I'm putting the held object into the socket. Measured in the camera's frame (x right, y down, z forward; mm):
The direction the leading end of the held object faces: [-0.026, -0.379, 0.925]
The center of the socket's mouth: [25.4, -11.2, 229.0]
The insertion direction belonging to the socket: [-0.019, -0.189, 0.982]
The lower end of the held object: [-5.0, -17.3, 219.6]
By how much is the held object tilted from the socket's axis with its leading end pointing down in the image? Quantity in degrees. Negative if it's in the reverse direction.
-11.4
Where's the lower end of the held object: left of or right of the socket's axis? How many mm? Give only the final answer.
30.6 mm left
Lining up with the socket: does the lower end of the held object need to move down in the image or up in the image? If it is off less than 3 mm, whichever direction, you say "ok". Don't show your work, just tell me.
Down
